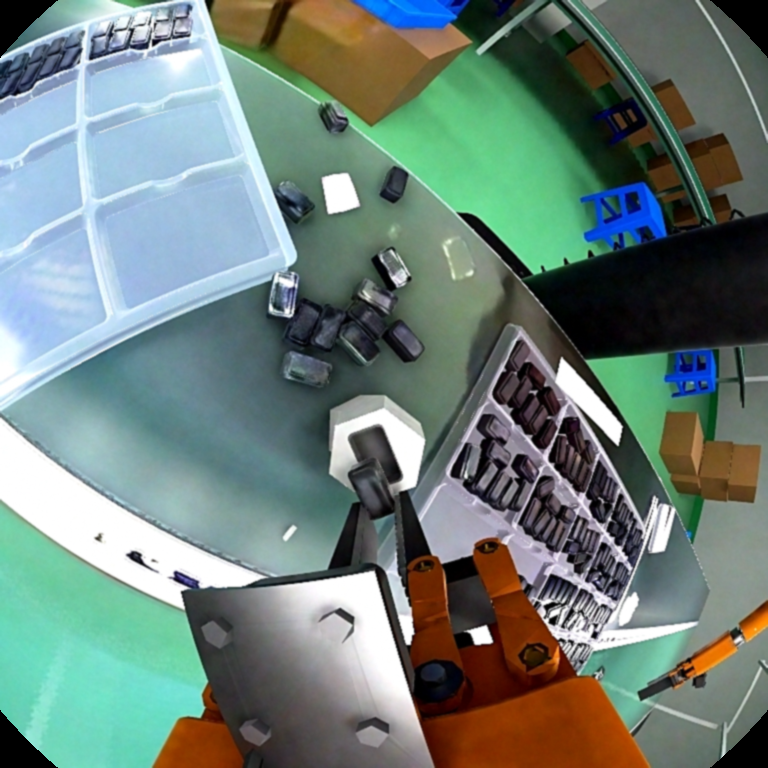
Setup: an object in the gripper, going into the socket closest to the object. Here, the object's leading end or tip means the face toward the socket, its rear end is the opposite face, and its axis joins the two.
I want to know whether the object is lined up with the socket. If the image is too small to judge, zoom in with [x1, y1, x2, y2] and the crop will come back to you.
[300, 390, 480, 570]
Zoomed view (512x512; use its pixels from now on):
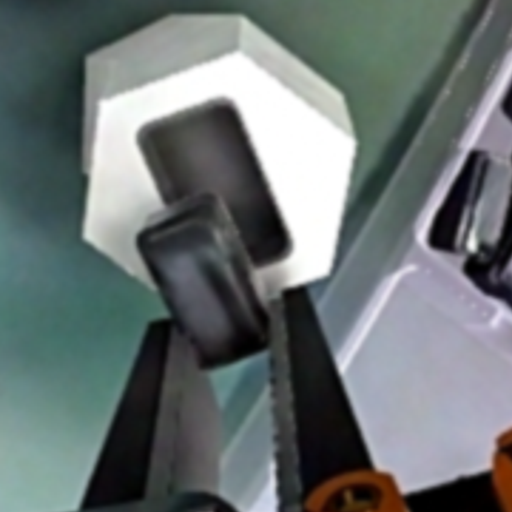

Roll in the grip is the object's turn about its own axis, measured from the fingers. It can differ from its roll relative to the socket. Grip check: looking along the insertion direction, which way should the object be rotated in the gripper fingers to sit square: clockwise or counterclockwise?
Clockwise

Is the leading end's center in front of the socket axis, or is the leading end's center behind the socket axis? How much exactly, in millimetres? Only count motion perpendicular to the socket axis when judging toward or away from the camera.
13.4 mm behind

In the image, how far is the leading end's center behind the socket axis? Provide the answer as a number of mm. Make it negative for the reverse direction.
13.4

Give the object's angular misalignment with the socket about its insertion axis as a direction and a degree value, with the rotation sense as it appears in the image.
anticlockwise 3 deg

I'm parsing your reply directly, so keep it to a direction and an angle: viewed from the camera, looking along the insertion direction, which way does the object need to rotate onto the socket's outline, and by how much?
clockwise 3°

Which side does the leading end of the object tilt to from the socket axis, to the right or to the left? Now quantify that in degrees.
1 degree right

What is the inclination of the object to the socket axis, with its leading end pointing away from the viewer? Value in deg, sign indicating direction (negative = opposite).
9

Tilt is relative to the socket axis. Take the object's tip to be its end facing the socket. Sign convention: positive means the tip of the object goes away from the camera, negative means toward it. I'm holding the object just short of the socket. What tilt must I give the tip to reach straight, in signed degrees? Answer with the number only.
-9
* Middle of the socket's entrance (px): (216, 193)
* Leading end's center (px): (209, 270)
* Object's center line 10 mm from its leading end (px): (206, 289)
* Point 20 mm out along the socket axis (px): (211, 243)
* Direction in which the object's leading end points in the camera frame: [0.02, -0.02, 1.00]
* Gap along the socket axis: 2.9 mm
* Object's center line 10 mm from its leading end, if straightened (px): (207, 298)
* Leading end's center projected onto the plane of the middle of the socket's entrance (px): (210, 263)
